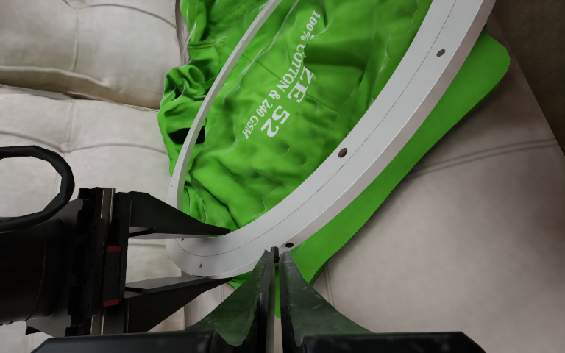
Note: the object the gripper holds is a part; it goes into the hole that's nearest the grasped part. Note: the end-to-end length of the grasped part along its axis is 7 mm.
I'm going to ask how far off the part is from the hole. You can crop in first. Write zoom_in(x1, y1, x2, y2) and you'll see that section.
zoom_in(240, 210, 340, 310)
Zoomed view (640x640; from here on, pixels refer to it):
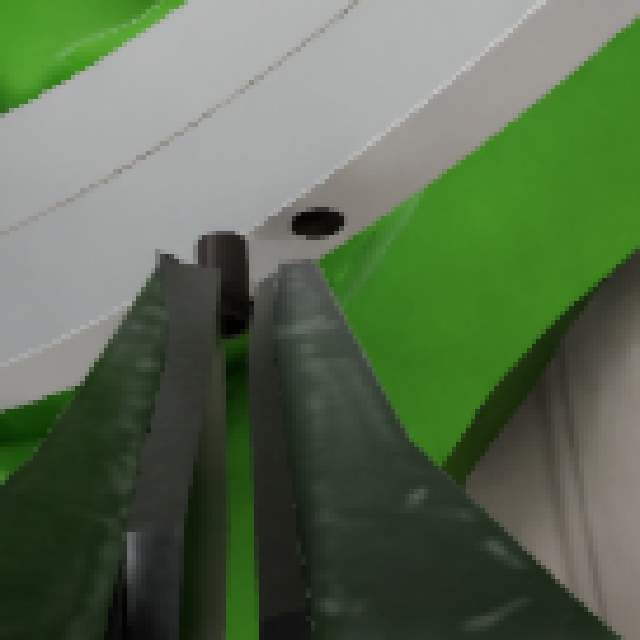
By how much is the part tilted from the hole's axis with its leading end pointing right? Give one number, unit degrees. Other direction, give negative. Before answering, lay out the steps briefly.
Leading end at (221, 246)
10 mm back along its center line: (228, 361)
If it were straight, that would be at (228, 361)
The difference has a component of 0.0 px left
At about 13.26 px/mm, that's 0.0 / 13.26 = 0.0 mm
Its rear end leans asin(0.0 / 10) = 0° that way
So: 0
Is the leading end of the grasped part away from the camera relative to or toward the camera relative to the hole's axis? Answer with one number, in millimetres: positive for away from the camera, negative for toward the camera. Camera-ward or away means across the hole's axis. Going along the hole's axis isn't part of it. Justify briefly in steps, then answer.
Leading end at (221, 246), hole at (317, 223)
Gap along the axis ≈ 2.9 mm
Pushed straight in, it lands at (219, 214)
Its miss has a component of 17.4 px toward the camera
Scale that way ≈ 6.87 px/mm
Offset = 17.4 / 6.87 = 2.5 mm
So: -2.5
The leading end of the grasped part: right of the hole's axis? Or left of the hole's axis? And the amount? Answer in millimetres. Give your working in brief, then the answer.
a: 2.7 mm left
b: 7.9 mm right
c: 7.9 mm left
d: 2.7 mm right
Leading end at (221, 246), hole at (317, 223)
Gap along the axis ≈ 2.9 mm
Pushed straight in, it lands at (219, 214)
Its miss has a component of 97.4 px left
Scale that way ≈ 12.38 px/mm
Offset = 97.4 / 12.38 = 7.9 mm
So: c
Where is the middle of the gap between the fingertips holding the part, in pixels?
(228, 251)
